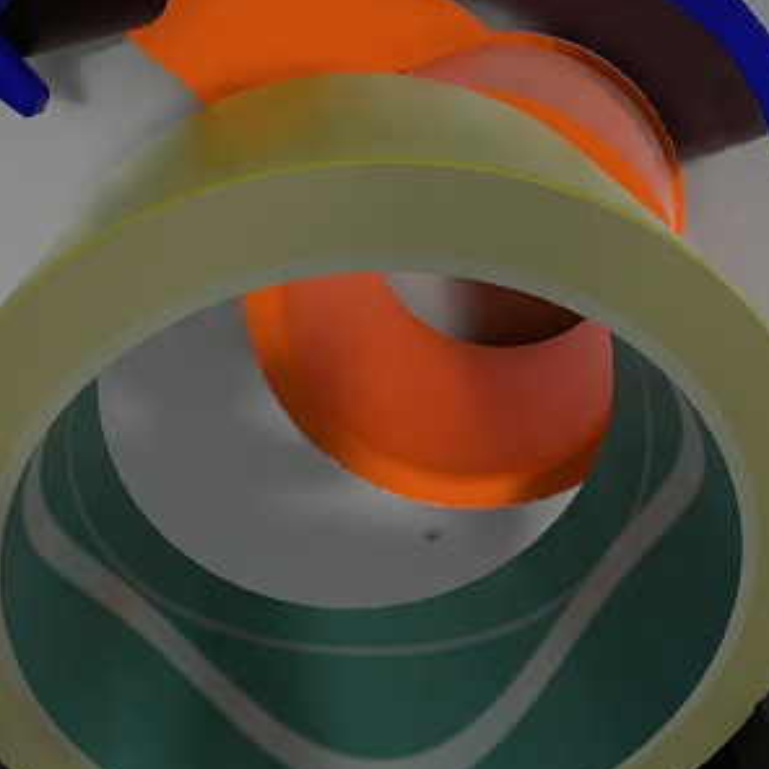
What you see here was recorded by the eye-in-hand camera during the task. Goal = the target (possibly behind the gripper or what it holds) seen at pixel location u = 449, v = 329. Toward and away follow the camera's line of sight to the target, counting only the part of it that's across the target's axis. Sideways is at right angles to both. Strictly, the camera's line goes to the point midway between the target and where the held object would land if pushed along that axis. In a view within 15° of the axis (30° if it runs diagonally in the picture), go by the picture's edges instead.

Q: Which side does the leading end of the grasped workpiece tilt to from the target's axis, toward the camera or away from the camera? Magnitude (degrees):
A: away, 8°
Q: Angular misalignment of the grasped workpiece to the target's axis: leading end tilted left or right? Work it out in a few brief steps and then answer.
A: Leading end at x=359, y=413
30 mm back along its center line: x=369, y=533
If it were straight, that would be at x=292, y=533
The difference has a component of 68.9 px right
At about 8.32 px/mm, that's 68.9 / 8.32 = 8.3 mm
Its back end leans asin(8.3 / 30) = 16° that way, so its leading end points left
Final answer: left
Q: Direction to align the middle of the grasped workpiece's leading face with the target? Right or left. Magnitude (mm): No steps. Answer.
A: right, 6.6 mm
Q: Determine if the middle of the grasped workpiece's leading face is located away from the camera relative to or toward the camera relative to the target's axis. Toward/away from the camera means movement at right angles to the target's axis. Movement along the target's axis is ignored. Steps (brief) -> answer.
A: Leading end at x=359, y=413, target at x=449, y=329
Gap along the axis ≈ 23.0 mm
Pushed straight on, it lands at x=395, y=348
Its miss has a component of 41.4 px away from the camera
Scale that way ≈ 5.35 px/mm
Offset = 41.4 / 5.35 = 7.7 mm
Final answer: away
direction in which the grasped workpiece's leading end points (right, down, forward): [-0.05, -0.52, 0.85]
